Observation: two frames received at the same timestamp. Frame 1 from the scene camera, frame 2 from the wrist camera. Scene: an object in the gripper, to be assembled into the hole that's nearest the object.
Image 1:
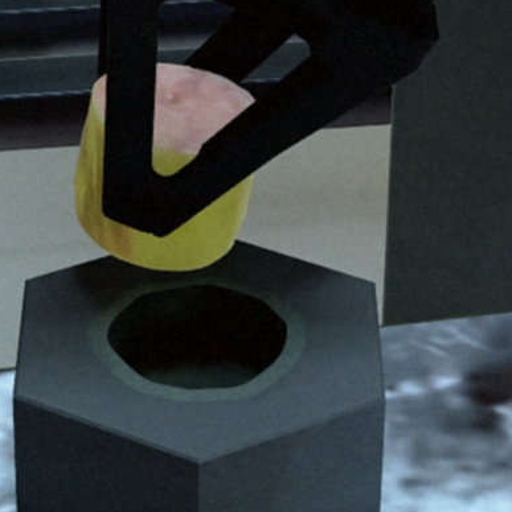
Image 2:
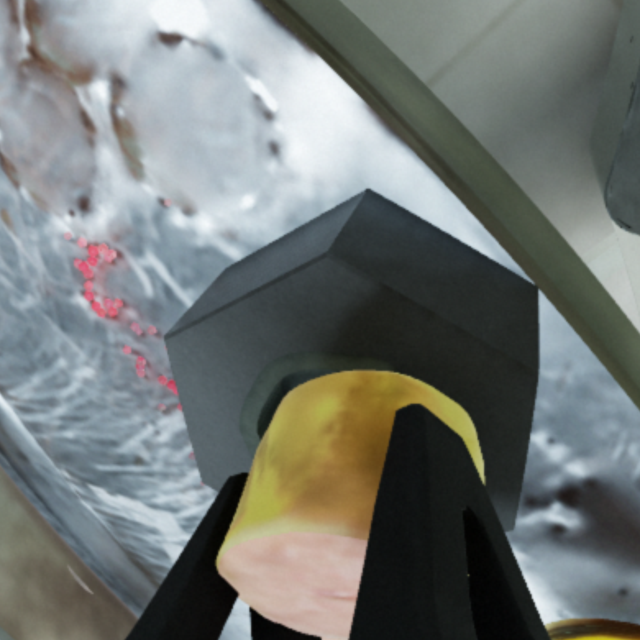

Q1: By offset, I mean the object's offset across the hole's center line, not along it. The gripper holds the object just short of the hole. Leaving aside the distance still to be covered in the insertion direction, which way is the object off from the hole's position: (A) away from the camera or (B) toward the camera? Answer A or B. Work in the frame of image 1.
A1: A

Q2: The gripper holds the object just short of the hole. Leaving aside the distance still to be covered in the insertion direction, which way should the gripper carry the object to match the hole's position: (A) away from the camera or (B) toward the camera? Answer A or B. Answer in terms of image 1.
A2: B

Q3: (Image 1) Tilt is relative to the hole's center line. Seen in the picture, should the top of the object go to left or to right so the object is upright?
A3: left

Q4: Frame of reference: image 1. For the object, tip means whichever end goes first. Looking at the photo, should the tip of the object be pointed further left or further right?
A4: It should be pointed further right.

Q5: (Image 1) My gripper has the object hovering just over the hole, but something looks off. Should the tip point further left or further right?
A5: Further right.

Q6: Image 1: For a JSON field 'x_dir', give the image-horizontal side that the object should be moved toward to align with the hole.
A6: right
